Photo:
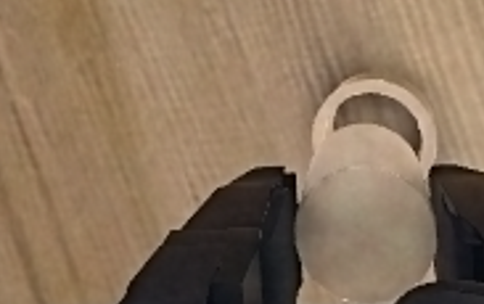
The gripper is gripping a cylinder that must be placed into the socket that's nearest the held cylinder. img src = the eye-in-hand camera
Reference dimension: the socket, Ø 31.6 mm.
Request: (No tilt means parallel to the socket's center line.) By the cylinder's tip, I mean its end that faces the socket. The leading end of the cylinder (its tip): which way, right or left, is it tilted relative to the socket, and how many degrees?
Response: Left, 7.3°
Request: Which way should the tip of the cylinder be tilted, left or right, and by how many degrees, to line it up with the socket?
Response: Right, 7.3 degrees
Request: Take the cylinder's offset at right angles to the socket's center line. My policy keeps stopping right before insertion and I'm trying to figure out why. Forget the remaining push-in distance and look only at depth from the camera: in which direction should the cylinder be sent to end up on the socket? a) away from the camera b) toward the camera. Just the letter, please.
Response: a
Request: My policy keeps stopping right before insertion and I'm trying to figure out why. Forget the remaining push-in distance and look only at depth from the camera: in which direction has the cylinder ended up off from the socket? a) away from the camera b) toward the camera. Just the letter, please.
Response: b
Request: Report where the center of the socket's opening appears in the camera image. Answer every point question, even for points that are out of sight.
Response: (372, 141)
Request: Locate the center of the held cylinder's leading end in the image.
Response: (364, 178)
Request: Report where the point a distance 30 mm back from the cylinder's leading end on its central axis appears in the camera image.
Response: (365, 236)
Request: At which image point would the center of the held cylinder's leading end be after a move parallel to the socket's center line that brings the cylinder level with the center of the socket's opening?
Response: (379, 136)
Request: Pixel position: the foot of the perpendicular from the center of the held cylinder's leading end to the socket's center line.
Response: (356, 184)
